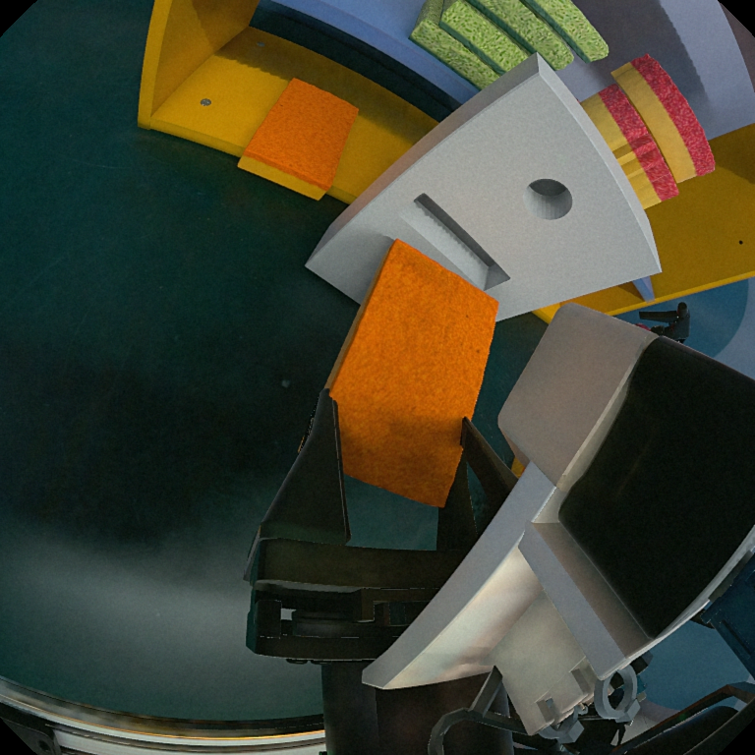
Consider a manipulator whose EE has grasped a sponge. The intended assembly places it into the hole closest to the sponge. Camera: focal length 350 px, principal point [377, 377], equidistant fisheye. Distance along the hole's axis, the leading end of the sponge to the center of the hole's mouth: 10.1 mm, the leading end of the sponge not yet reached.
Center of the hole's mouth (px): [457, 246]
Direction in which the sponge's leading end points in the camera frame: [0.34, -0.89, 0.32]
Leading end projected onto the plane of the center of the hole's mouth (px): [447, 264]

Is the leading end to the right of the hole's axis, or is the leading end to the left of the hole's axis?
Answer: Left

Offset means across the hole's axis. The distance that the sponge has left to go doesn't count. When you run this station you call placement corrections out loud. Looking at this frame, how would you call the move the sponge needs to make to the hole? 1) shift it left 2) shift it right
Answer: 2

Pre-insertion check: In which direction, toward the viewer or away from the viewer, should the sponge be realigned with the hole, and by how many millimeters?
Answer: Toward the viewer, 16.6 mm

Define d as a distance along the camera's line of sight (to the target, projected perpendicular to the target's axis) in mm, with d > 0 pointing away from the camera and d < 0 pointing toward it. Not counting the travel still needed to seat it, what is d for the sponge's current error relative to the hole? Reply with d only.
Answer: 16.6
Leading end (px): [443, 277]

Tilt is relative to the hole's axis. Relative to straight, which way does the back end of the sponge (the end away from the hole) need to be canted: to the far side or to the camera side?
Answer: Camera side

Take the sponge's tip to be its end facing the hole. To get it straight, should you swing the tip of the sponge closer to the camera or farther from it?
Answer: farther

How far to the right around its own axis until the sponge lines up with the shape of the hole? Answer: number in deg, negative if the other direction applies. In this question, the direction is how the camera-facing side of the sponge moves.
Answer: +11

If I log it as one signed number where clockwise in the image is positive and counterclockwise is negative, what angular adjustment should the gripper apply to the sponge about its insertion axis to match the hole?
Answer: 11°
